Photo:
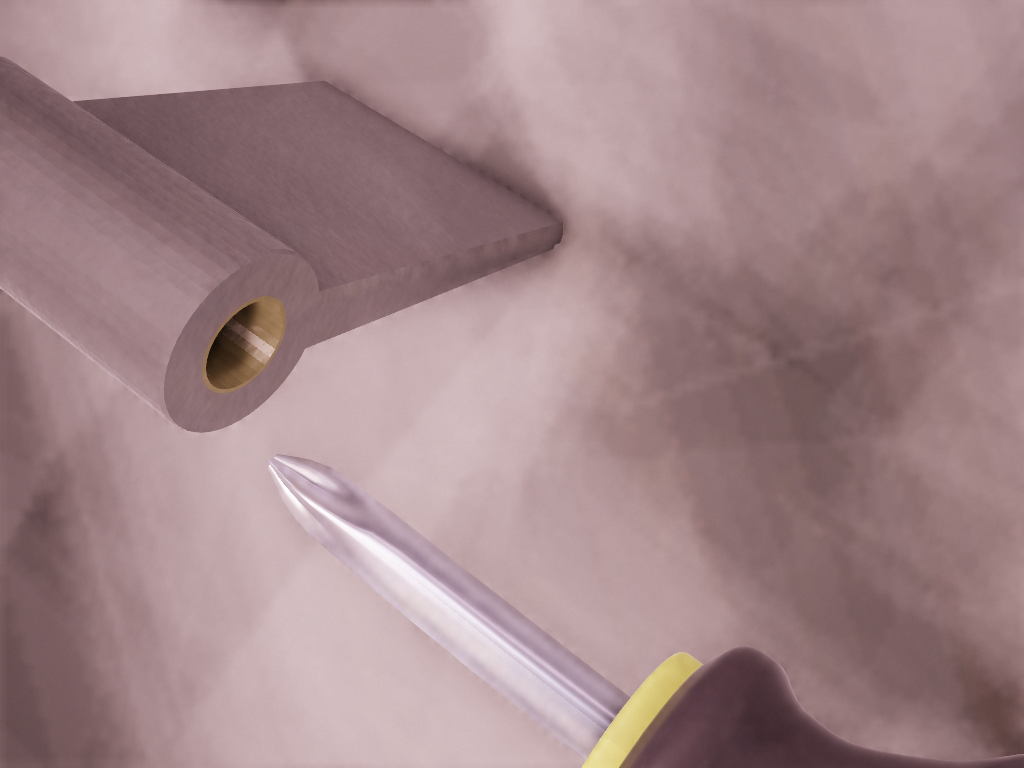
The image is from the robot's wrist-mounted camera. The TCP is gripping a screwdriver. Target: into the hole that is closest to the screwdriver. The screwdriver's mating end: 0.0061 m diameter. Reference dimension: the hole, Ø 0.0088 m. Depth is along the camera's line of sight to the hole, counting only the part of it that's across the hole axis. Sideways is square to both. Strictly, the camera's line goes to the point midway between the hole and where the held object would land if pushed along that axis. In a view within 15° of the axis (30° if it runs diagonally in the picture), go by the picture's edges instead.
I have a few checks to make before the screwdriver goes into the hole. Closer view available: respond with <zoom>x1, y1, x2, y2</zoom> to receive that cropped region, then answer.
<zoom>10, 190, 520, 700</zoom>
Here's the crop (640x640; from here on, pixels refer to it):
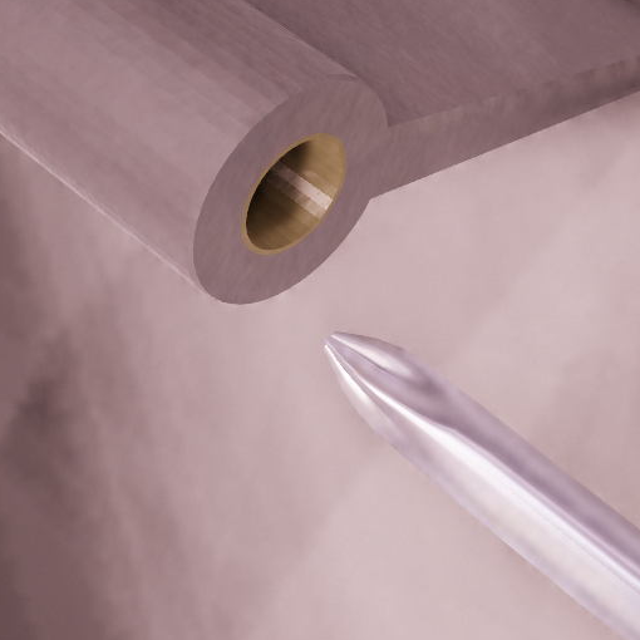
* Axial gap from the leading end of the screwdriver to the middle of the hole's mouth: 0.51 cm
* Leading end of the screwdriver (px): (330, 340)

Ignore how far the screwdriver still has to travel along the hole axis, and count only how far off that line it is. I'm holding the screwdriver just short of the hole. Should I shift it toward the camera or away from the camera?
I should shift it toward the camera.

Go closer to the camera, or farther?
Closer.
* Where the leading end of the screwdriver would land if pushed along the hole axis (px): (281, 302)

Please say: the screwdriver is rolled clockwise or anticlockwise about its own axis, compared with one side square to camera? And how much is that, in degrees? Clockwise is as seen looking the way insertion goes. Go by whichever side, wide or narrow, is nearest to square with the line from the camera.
Clockwise, 30.0°
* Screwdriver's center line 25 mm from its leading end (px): (595, 553)
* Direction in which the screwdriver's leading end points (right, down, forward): [-0.76, -0.53, 0.37]
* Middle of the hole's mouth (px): (295, 194)
